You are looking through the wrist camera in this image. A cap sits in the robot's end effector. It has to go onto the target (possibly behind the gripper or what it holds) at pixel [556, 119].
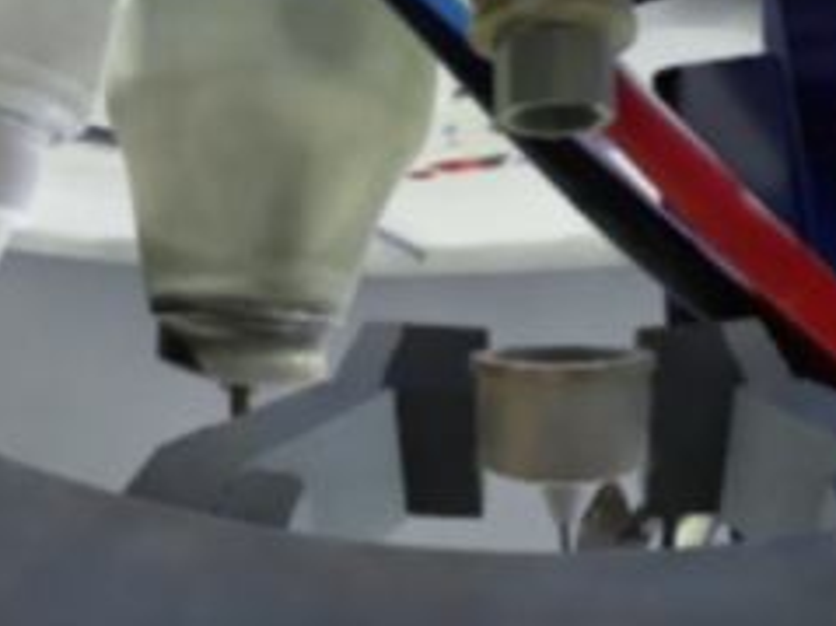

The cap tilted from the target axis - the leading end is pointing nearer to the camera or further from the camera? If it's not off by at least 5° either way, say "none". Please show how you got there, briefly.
If it were straight, the cap would be seen about 89° from end-on
It's seen about 97° from end-on
Its tail end leans 97 - 89 = 8° further from the camera, so its leading end points nearer to the camera
=> nearer
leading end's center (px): [562, 355]
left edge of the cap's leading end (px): [469, 354]
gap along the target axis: 26.3 mm
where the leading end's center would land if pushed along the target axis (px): [554, 124]
